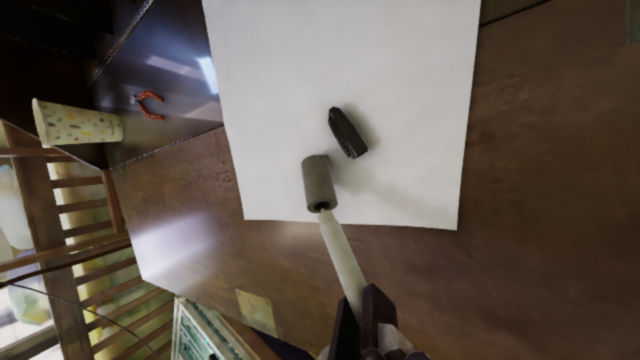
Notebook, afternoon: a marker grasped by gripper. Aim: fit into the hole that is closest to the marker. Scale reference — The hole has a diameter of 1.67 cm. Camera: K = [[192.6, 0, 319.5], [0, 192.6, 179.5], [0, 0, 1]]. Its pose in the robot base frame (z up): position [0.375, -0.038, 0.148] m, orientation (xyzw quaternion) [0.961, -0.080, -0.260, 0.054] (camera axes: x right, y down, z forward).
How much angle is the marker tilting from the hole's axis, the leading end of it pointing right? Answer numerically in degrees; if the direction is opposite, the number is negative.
-11

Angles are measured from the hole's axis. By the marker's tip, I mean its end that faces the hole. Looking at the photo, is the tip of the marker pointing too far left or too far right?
It's pointing too far left.

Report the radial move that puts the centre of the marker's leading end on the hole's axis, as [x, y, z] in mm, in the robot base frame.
[-0.4, -1.4, -1.8]

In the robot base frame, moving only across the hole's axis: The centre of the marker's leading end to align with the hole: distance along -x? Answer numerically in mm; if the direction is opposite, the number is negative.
+0.4

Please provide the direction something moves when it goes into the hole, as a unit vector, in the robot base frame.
[-0.33, 0.78, -0.53]

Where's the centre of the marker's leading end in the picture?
(322, 208)

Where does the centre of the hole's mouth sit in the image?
(322, 206)

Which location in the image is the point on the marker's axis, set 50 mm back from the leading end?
(347, 267)

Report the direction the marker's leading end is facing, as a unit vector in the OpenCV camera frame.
[-0.34, -0.75, 0.57]

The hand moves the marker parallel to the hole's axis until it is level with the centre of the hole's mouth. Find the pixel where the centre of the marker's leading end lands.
(321, 205)
